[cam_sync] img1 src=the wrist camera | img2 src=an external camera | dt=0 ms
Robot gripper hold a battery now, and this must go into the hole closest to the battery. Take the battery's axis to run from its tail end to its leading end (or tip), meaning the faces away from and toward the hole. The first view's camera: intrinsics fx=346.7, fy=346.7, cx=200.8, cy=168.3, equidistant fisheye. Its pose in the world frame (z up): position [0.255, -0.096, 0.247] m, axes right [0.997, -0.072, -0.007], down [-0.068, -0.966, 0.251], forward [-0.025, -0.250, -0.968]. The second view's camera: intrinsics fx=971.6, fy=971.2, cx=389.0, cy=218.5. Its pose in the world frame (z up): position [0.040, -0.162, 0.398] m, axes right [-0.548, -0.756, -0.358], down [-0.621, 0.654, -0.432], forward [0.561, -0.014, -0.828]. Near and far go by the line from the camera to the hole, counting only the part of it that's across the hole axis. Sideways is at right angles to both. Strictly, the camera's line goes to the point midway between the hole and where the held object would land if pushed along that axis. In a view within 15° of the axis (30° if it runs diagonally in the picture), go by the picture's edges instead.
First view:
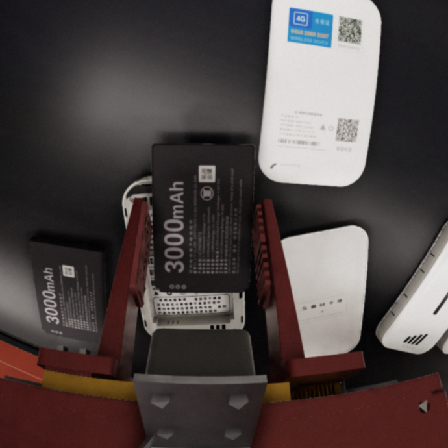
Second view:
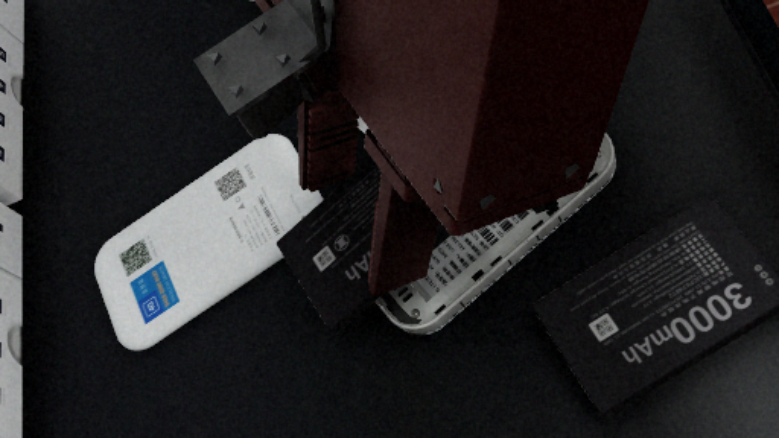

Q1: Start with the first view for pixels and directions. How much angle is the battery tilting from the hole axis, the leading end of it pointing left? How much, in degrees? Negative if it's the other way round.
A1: 0.1

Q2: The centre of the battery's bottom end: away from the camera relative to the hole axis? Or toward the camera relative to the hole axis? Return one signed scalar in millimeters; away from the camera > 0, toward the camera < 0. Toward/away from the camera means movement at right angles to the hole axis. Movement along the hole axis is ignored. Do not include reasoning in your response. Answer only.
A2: -33.9

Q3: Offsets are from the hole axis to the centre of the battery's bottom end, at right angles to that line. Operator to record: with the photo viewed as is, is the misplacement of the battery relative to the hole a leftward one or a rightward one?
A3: Rightward

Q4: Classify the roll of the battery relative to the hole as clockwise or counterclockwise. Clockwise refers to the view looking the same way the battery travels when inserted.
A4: Clockwise

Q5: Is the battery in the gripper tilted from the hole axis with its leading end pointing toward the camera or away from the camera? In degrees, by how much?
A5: Away, 7.5°

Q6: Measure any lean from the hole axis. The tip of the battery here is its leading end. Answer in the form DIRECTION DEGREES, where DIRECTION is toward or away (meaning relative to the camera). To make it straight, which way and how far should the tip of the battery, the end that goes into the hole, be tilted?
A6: toward 7.5
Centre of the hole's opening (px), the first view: (187, 271)
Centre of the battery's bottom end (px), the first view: (202, 219)
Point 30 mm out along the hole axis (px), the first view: (185, 304)
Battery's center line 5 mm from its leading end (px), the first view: (202, 222)
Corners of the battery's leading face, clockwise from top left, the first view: (153, 143), (253, 144), (247, 287), (156, 287)
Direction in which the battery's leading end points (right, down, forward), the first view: [0.00, -0.12, 0.99]
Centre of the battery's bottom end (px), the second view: (381, 227)
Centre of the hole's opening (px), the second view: (465, 194)
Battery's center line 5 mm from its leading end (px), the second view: (374, 222)
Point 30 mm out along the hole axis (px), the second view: (441, 156)
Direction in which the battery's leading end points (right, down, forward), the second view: [0.46, 0.36, 0.81]
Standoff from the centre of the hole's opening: 5.5 mm
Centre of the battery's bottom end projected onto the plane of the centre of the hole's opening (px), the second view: (386, 233)
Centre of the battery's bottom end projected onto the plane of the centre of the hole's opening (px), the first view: (202, 215)
